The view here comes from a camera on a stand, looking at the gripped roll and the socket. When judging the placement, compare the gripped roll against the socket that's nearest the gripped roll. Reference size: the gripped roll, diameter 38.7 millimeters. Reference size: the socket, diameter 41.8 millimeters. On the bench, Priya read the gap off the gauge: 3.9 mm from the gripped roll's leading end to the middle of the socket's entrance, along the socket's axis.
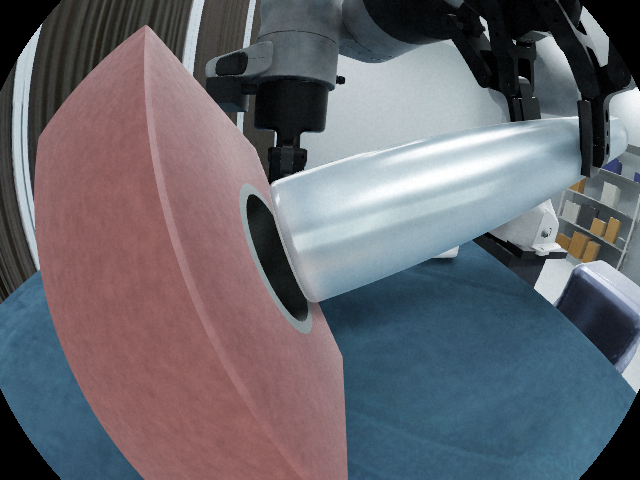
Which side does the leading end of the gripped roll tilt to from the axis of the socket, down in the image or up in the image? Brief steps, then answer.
Leading end at (288, 244)
50 mm back along its center line: (431, 195)
If it were straight, that would be at (433, 183)
The difference has a component of 10.2 px down in the image
At about 3.04 px/mm, that's 10.2 / 3.04 = 3.4 mm
Its tail end leans asin(3.4 / 50) = 4° that way, so its leading end points up in the image
=> up
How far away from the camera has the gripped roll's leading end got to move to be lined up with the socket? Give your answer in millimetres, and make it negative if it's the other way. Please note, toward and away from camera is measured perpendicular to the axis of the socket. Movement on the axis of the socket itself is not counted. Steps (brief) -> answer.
Leading end at (288, 244), socket at (280, 256)
Gap along the axis ≈ 3.9 mm
Pushed straight in, it lands at (276, 249)
Its miss has a component of 0.5 px closer to the camera
Scale that way ≈ 0.74 px/mm
Offset = 0.5 / 0.74 = 0.7 mm
=> +0.7
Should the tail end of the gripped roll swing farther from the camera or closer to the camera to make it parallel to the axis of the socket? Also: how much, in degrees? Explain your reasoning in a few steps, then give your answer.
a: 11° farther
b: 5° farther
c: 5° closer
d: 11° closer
If it were straight, the gripped roll would be seen about 80° from end-on
It's seen about 85° from end-on
Its tail end leans 85 - 80 = 5° farther from the camera, so its leading end points closer to the camera
=> c
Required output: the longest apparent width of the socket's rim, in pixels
138
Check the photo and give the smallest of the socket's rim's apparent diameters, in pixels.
33
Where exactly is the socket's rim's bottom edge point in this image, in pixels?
(307, 317)
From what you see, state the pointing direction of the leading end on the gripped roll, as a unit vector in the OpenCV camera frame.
[-0.94, 0.33, -0.05]
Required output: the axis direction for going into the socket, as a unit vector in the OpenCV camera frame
[-0.92, 0.39, 0.05]
